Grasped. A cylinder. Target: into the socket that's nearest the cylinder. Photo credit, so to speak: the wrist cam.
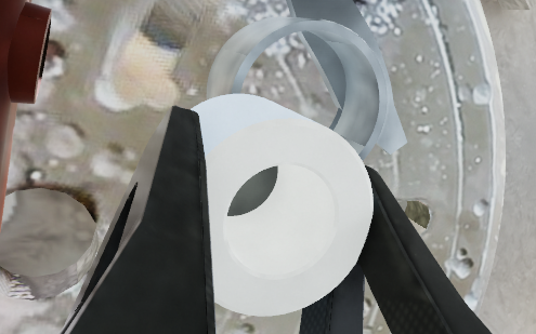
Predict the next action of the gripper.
Shift the cylinder 19.9 mm right and 12.4 mm toward the top of the picture. Then slide it straight in.

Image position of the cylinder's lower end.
[234, 171]

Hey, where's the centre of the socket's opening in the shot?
[312, 106]

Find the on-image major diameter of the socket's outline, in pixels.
151 px

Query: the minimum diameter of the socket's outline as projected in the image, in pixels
138 px

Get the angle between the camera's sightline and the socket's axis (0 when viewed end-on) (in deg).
24°

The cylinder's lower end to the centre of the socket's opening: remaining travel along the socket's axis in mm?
4.6 mm

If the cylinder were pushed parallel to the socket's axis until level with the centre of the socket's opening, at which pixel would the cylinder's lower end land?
[229, 166]

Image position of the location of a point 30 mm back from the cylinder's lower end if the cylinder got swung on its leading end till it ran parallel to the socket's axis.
[279, 218]

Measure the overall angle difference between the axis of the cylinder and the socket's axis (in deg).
0°
